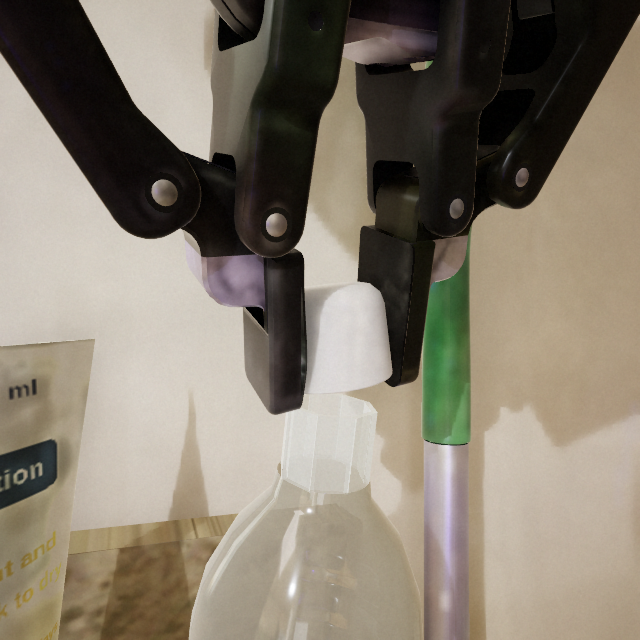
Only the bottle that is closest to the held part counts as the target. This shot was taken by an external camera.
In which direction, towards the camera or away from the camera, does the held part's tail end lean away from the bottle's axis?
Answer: Towards
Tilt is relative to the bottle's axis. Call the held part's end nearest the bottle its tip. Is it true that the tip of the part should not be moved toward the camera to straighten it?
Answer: No
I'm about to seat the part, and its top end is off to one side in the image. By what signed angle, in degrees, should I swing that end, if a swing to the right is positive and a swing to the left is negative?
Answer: 12°
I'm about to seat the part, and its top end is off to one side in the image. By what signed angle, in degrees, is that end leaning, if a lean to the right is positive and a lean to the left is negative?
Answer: -12°
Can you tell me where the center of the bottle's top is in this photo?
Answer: (331, 403)
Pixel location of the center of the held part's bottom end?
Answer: (334, 377)
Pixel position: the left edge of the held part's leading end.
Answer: (278, 383)
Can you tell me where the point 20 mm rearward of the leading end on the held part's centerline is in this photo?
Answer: (326, 299)
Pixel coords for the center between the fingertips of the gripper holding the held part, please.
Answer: (332, 382)
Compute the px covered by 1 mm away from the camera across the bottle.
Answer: 1.1
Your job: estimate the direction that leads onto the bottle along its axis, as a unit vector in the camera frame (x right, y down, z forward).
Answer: [-0.11, 0.99, 0.09]
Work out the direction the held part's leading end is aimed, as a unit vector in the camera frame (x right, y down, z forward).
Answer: [0.11, 0.99, 0.12]
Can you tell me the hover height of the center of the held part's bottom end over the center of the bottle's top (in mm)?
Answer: 6.5 mm
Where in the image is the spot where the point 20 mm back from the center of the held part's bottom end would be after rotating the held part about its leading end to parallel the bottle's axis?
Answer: (343, 298)
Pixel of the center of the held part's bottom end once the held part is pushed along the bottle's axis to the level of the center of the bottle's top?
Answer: (332, 403)
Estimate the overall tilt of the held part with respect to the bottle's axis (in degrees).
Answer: 13°
